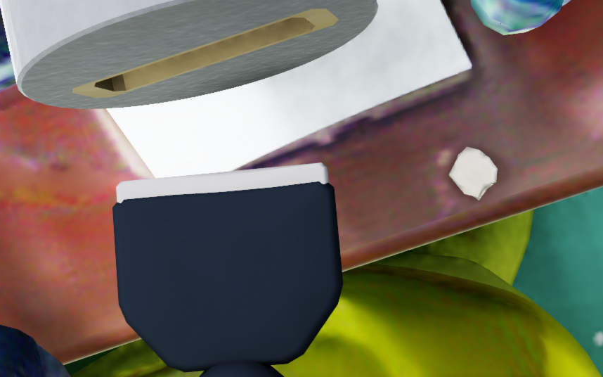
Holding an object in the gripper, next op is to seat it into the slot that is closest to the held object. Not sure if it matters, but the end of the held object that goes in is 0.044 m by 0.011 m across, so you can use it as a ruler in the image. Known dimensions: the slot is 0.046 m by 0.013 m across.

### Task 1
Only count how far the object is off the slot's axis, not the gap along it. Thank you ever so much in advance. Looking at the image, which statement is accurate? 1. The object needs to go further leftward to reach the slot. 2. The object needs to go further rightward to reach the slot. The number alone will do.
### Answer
2
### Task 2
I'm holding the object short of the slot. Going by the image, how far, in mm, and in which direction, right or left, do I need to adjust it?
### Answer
1.7 mm, right
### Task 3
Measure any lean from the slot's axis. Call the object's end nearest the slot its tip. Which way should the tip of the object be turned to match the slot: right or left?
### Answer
Left
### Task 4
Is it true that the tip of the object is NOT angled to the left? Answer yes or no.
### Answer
yes
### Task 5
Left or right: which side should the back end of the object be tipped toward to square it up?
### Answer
Right
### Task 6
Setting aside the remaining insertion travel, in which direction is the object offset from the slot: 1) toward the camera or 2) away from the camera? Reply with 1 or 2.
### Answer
2
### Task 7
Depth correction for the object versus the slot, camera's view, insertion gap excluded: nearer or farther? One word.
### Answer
nearer
